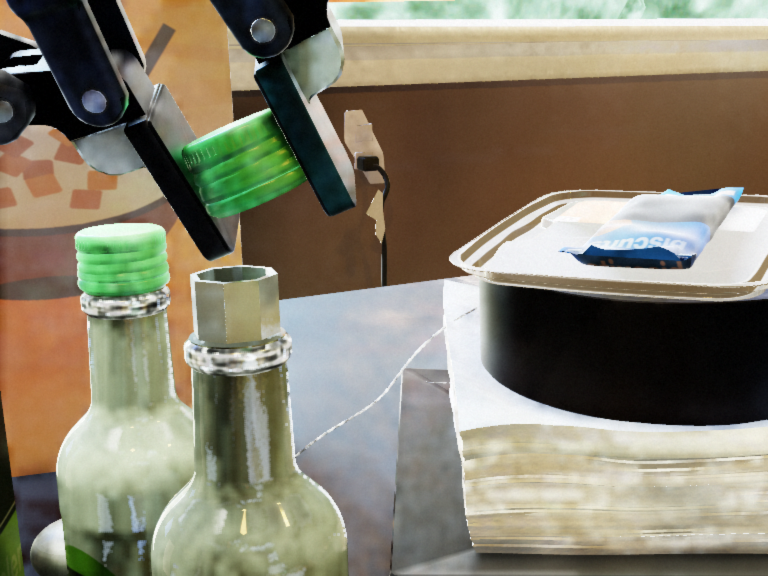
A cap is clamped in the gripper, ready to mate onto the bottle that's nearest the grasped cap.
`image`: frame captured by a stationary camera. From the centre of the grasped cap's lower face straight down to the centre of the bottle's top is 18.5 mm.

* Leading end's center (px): (264, 197)
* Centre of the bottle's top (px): (233, 274)
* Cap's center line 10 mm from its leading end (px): (245, 155)
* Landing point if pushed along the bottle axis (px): (268, 277)
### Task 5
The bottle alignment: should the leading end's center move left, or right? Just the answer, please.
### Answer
Left
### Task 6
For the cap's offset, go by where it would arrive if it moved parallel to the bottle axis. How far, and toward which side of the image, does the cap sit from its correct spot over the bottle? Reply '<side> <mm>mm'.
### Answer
right 7.9mm
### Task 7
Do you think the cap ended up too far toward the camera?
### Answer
Yes
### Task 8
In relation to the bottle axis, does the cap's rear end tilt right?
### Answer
No
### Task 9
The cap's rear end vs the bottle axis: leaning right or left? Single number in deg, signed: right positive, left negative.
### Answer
-21
